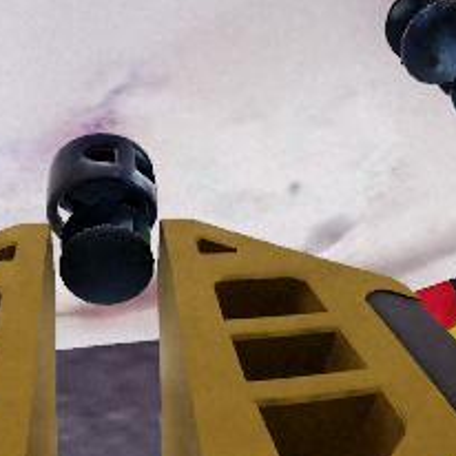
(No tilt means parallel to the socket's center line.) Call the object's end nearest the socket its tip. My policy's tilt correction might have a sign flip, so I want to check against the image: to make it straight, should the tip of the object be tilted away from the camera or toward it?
The tip should be tilted toward the camera.

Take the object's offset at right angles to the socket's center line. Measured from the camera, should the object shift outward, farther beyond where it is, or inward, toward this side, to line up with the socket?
Inward
